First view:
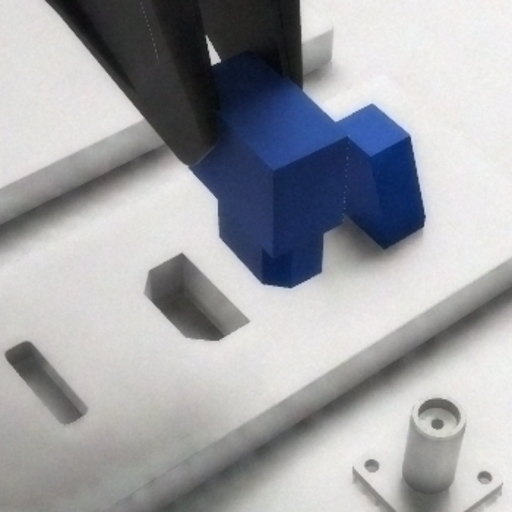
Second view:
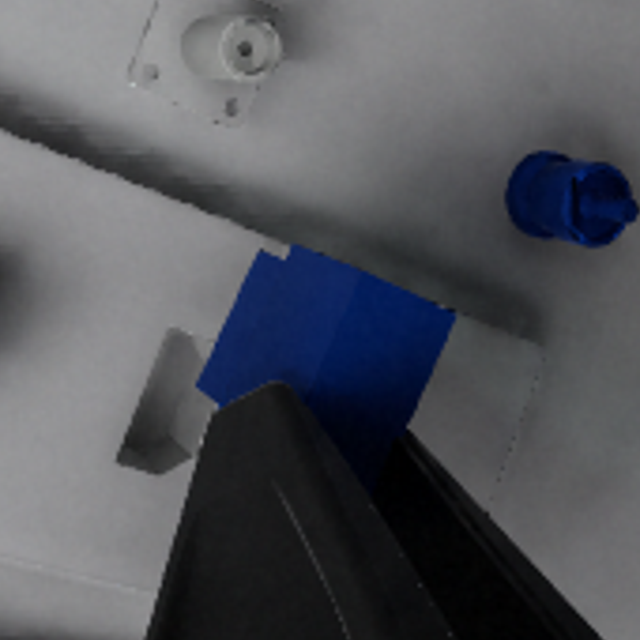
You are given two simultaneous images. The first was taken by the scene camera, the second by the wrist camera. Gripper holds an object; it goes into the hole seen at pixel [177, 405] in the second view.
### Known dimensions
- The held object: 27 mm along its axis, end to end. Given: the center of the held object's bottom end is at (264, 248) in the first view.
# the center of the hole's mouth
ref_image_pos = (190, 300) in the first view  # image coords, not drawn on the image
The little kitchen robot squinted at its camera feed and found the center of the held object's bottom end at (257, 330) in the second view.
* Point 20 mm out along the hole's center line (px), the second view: (233, 451)
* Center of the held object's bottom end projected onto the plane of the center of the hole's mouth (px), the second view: (192, 293)
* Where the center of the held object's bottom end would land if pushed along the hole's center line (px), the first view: (263, 343)

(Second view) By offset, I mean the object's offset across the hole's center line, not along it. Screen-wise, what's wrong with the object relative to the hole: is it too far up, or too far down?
It's too far up on the screen.

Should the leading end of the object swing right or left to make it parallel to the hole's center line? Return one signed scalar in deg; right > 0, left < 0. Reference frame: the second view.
0

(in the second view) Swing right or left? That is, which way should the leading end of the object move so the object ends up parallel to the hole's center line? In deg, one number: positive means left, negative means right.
0
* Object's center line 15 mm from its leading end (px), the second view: (313, 363)
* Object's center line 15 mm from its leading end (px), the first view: (264, 172)
